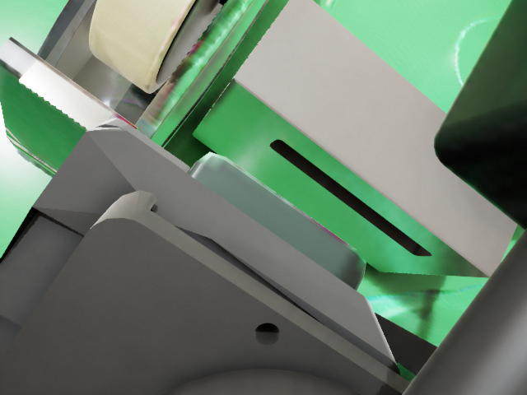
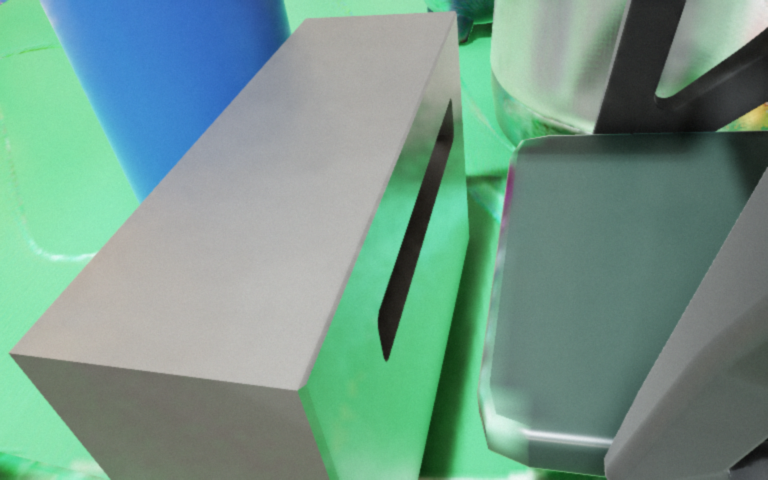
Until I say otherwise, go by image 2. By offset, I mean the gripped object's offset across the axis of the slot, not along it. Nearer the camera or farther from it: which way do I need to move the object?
Farther from it.

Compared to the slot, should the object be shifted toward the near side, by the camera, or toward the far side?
Toward the far side, 21 mm.

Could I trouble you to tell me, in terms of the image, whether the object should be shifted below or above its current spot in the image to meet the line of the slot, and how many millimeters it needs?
Above, 11 mm

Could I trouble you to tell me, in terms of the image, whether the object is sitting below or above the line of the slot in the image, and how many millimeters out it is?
Below, 11 mm

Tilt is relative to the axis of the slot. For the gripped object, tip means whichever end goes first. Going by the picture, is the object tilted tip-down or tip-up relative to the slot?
tip-down

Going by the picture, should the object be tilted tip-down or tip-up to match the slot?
tip-up
